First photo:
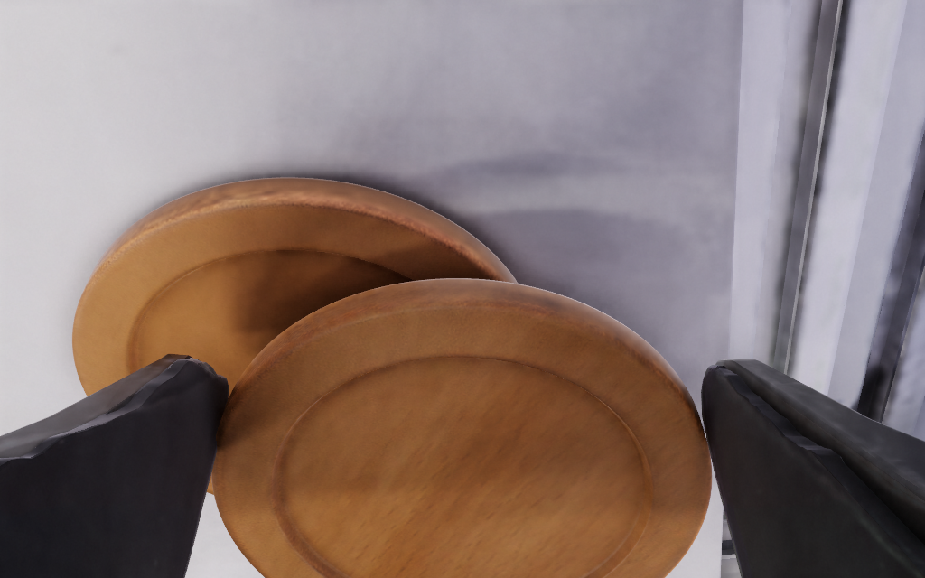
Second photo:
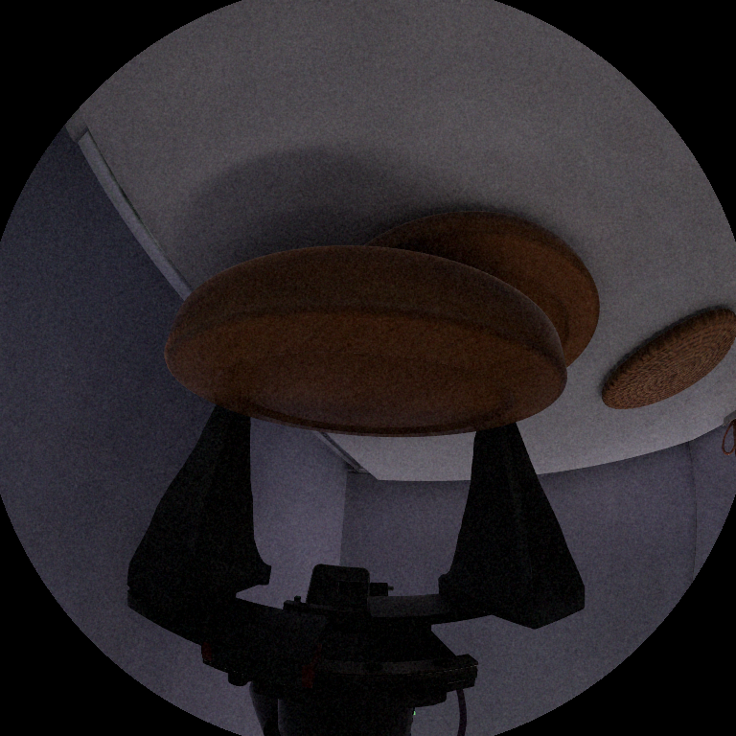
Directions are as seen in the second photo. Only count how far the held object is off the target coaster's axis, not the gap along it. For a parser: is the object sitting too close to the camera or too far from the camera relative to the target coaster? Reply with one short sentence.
It is too close to the camera.

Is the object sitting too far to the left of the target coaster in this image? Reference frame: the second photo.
Yes

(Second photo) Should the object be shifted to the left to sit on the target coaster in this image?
No

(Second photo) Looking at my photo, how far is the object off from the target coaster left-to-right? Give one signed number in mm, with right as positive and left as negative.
-27.2 mm

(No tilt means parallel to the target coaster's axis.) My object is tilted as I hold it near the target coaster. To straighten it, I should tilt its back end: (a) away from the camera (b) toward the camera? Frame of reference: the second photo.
b

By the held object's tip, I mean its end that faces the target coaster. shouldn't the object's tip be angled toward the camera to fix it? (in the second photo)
no

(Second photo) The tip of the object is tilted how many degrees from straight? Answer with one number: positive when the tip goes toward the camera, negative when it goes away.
+7°
